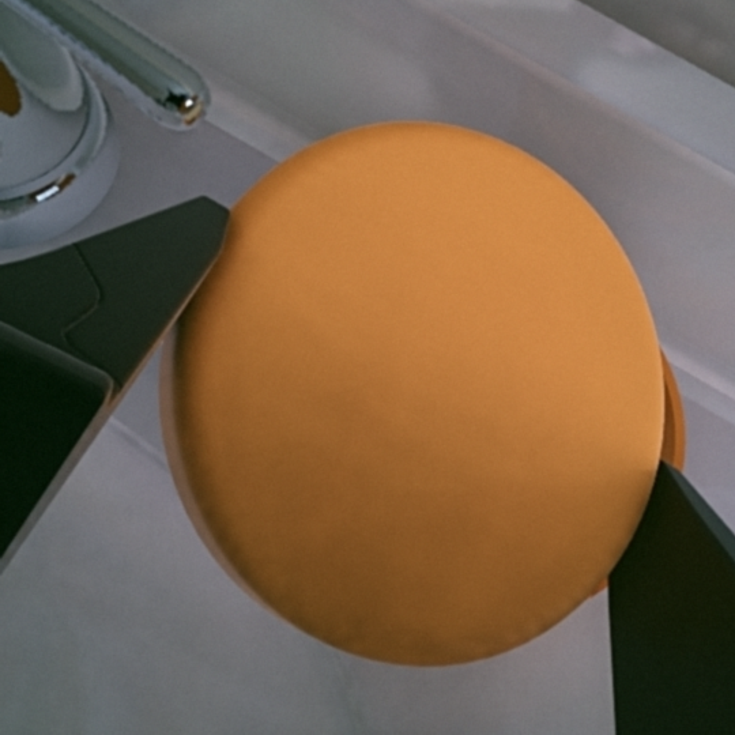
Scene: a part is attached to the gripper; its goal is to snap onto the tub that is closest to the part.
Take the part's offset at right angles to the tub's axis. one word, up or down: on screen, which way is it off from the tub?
down
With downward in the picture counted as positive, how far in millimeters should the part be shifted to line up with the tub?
-7 mm
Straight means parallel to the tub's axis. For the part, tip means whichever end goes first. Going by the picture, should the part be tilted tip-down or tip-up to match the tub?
tip-down
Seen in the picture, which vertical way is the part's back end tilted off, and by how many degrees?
Down, 12°
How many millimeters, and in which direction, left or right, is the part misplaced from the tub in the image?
23 mm, left
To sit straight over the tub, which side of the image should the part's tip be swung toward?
Right
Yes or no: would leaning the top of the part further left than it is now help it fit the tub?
yes
